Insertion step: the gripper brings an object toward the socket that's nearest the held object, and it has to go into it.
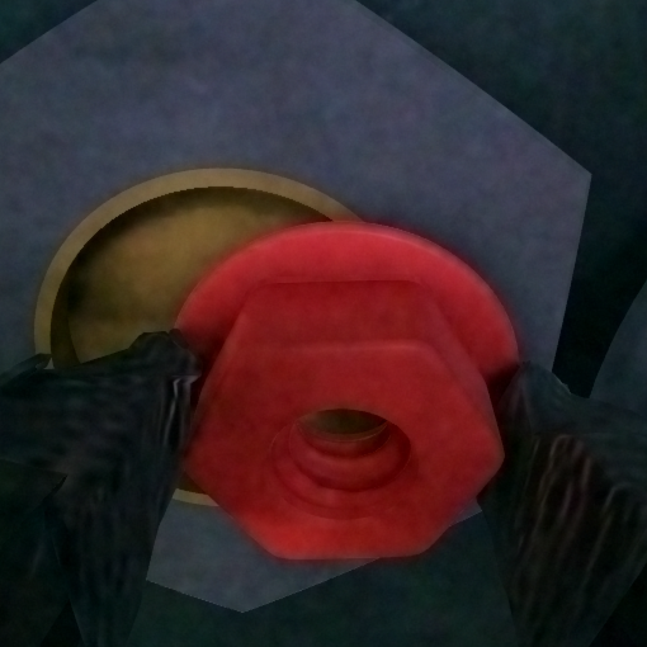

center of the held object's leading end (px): (343, 381)
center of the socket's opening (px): (225, 362)
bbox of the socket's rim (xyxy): [50, 186, 404, 496]
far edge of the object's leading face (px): (347, 503)
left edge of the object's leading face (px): (172, 379)
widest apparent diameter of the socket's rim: 355 px
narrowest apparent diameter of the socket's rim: 307 px
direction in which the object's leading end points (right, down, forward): [-0.05, -0.42, 0.91]

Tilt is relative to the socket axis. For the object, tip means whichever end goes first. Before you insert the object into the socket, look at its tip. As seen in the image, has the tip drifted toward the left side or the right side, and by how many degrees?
The right side, 8 degrees

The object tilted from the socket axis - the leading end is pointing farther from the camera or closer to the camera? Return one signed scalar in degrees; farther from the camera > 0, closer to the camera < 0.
-2

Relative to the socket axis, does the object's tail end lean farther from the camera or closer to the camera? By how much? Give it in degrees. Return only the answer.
farther, 2°
